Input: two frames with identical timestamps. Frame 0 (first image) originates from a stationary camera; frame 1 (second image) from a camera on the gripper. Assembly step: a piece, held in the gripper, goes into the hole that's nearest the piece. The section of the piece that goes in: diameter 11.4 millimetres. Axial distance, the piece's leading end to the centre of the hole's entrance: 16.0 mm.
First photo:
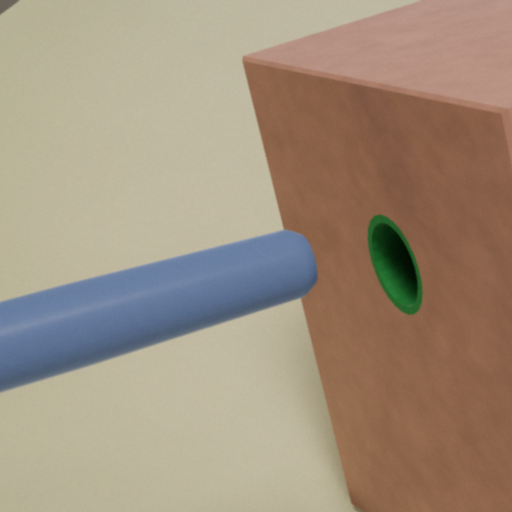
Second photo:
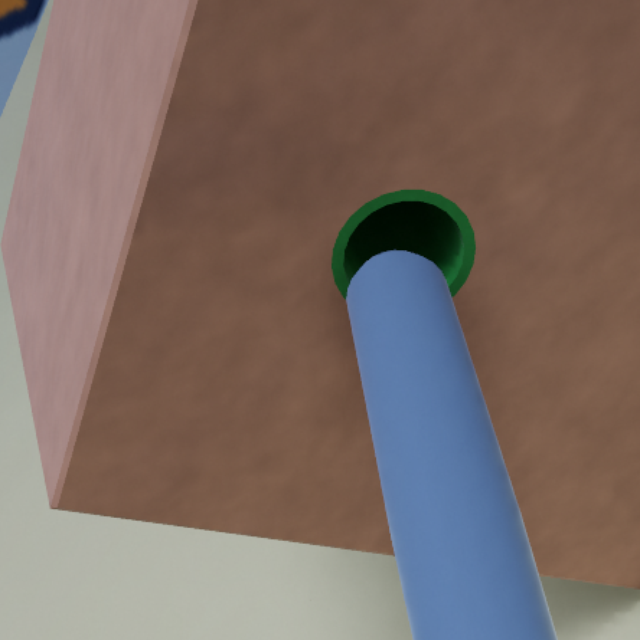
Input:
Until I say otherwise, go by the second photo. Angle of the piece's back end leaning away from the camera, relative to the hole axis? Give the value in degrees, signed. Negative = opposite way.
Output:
1

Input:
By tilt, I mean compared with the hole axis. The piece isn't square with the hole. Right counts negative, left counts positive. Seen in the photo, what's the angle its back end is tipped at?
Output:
5°

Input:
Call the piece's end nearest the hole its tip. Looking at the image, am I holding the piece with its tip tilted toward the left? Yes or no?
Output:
No

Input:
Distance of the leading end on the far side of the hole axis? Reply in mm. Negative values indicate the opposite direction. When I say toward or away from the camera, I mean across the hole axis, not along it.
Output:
-9
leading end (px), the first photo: (306, 259)
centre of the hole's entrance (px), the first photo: (394, 264)
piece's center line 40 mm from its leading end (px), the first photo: (32, 337)
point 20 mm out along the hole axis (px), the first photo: (276, 309)
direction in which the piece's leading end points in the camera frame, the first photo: [0.89, -0.27, 0.36]
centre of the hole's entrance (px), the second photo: (404, 257)
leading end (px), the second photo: (394, 283)
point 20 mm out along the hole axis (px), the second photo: (451, 371)
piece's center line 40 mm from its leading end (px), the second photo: (469, 582)
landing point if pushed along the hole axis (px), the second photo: (357, 191)
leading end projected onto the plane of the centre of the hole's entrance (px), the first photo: (402, 224)

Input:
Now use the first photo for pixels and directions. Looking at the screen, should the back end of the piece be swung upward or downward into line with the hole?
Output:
downward
